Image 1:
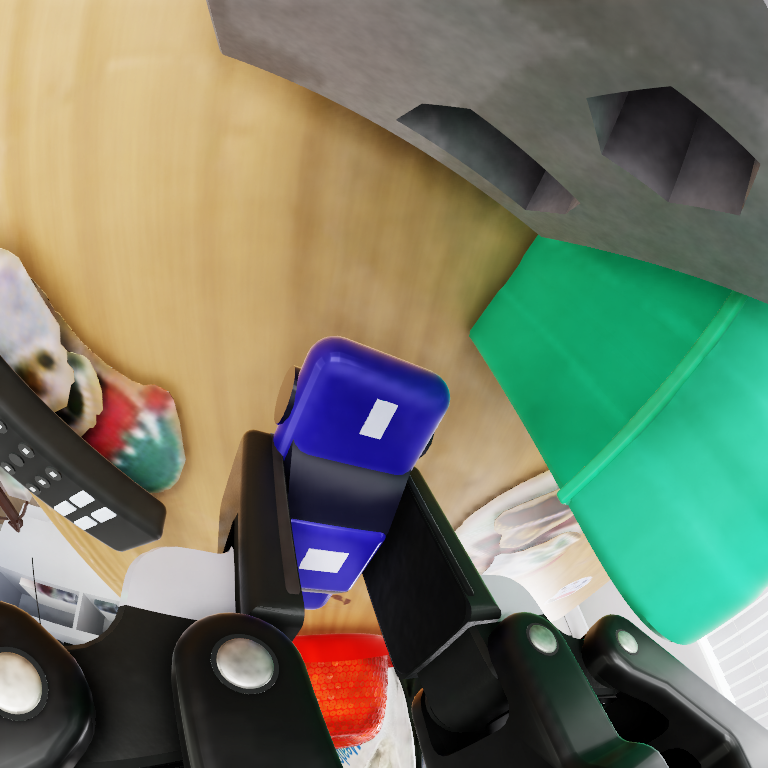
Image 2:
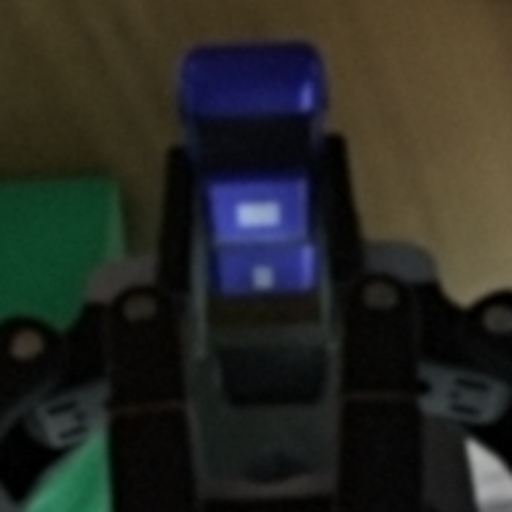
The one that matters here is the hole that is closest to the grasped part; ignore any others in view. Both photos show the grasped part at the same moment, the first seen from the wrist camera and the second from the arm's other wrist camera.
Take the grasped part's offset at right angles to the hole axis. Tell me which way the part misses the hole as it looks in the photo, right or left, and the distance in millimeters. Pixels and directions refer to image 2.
Left, 1.7 millimeters
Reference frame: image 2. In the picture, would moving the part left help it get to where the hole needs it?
No
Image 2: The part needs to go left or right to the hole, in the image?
Right
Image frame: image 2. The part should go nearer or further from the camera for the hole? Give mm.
Nearer, 2.4 mm.
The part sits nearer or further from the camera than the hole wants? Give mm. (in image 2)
Further, 2.4 mm.
